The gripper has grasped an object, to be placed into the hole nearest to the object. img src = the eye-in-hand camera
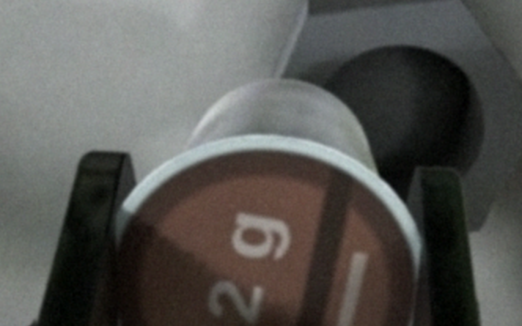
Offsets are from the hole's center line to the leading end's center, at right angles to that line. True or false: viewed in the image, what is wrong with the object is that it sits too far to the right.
False

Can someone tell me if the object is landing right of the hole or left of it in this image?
It's landing left of it.

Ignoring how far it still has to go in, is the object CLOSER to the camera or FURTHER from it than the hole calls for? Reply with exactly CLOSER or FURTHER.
CLOSER

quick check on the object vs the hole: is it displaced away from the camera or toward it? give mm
toward the camera, 2.6 mm
